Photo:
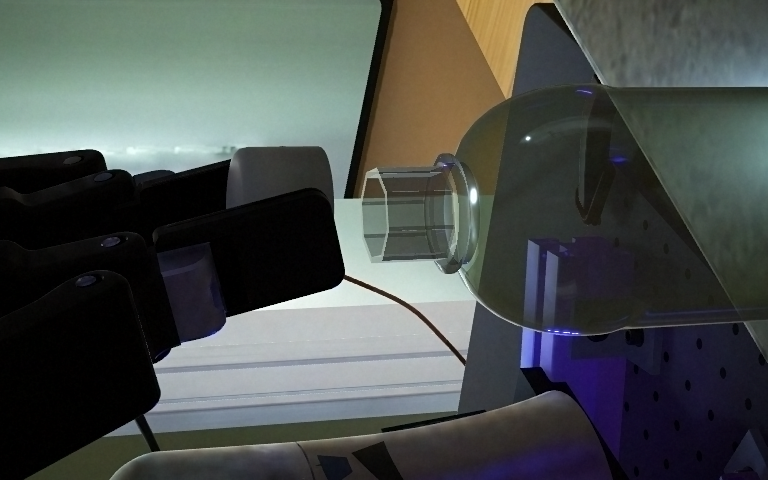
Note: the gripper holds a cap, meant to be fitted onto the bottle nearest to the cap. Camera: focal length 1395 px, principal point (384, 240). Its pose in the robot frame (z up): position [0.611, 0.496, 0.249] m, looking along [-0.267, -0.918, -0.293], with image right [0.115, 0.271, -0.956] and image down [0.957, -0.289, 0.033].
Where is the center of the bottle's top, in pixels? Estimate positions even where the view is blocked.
(373, 215)
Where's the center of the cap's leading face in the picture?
(319, 208)
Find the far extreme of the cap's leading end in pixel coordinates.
(305, 209)
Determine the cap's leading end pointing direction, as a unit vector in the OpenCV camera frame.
[0.96, -0.01, 0.28]
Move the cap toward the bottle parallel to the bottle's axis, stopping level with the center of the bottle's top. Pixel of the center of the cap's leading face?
(374, 207)
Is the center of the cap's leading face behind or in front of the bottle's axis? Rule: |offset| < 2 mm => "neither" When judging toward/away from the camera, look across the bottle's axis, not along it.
neither
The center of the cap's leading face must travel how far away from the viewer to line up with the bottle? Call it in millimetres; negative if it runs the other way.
0
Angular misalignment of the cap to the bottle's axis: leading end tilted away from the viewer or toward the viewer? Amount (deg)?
1° toward
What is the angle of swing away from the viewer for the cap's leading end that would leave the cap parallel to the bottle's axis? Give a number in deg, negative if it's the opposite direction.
1
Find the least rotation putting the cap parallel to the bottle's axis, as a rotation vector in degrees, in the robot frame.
[0, 2, 0]
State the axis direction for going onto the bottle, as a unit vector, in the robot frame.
[0.00, 0.00, -1.00]
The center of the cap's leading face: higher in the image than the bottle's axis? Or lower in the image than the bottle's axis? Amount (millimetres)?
2 mm higher
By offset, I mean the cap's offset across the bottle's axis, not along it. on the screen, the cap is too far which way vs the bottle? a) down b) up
b
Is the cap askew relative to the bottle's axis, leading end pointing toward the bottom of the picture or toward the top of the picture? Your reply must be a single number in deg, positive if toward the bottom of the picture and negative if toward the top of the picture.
2
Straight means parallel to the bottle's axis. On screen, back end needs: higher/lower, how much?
Lower, 2°
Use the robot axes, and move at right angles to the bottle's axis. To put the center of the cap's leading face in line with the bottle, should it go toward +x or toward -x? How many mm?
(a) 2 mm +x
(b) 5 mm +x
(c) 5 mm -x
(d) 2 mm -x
a
